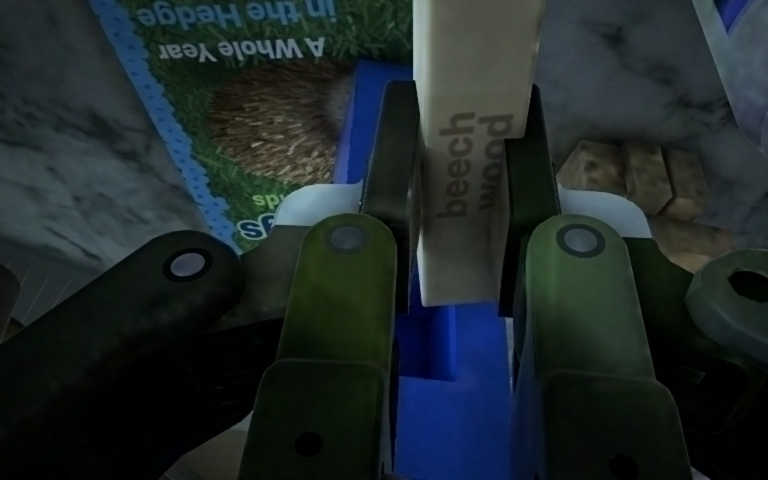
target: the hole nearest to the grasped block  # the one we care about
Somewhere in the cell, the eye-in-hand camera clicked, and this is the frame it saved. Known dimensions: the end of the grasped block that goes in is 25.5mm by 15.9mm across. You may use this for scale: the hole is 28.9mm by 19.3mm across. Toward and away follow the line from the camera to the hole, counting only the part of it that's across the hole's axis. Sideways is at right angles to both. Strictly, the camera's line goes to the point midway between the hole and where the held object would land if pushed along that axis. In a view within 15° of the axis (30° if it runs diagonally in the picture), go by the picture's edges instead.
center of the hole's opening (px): (418, 323)
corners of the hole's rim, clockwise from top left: (382, 268), (454, 279), (456, 382), (377, 372)
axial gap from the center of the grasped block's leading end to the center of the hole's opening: 29.5 mm
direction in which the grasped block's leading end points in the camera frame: [0.07, 0.67, 0.74]
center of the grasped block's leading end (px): (453, 258)
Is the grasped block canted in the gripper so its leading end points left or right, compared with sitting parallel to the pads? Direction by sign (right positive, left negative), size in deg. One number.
2
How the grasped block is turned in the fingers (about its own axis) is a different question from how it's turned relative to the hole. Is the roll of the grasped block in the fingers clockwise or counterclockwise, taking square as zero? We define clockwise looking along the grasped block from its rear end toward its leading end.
counterclockwise
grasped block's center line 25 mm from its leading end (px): (455, 169)
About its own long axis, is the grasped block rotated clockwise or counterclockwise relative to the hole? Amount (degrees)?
4° counterclockwise
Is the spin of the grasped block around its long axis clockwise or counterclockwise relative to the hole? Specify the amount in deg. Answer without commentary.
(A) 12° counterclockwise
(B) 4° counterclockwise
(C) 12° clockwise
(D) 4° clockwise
B
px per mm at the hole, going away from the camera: 3.5
